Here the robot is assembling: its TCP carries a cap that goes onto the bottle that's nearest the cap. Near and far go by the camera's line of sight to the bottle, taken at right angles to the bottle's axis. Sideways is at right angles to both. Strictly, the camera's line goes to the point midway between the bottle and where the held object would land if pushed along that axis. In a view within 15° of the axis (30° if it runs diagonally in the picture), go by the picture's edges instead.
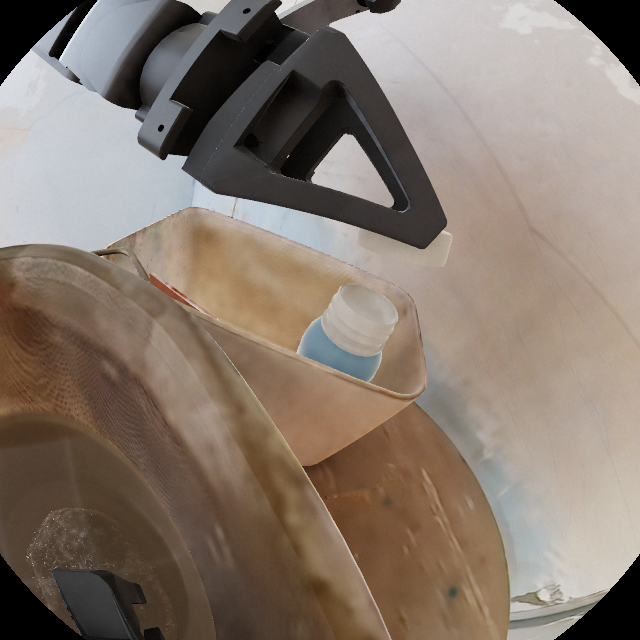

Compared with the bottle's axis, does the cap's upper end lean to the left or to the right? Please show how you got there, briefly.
Bottom at (400, 251)
10 mm back along its center line: (405, 230)
If it were straight, that would be at (411, 232)
The difference has a component of 5.9 px to the left
At about 2.3 px/mm, that's 5.9 / 2.3 = 2.6 mm
Its upper end leans asin(2.6 / 10) = 15° that way, so its bottom points to the right
Final answer: Left
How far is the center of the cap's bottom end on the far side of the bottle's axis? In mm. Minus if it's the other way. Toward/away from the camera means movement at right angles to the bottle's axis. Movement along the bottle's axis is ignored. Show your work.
Bottom at (400, 251), bottle at (369, 302)
Gap along the axis ≈ 33.3 mm
Pushed straight on, it lands at (369, 307)
Its miss has a component of 5.3 px nearer to the camera
Scale that way ≈ 0.94 px/mm
Offset = 5.3 / 0.94 = 5.6 mm
Final answer: -5.6
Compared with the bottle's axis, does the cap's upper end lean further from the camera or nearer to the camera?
Further
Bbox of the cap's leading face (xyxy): [356, 239, 444, 267]
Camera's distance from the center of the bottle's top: 14.2 cm
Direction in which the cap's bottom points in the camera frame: [-0.15, 0.88, 0.45]
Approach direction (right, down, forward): [-0.34, 0.73, 0.59]
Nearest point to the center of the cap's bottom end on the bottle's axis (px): (400, 247)
